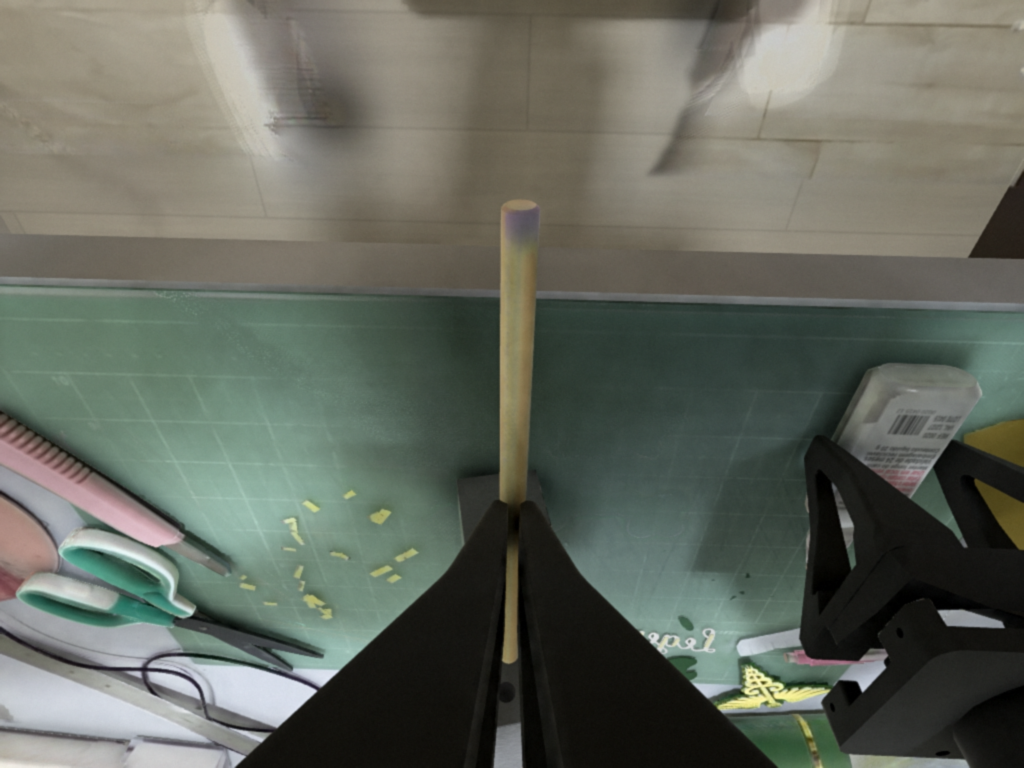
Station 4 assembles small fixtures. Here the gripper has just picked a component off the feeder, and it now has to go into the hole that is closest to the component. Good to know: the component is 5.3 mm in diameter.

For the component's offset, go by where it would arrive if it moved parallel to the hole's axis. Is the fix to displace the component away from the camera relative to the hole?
Yes

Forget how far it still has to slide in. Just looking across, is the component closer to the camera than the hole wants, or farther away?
closer

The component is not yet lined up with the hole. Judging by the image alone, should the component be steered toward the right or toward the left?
Toward the left
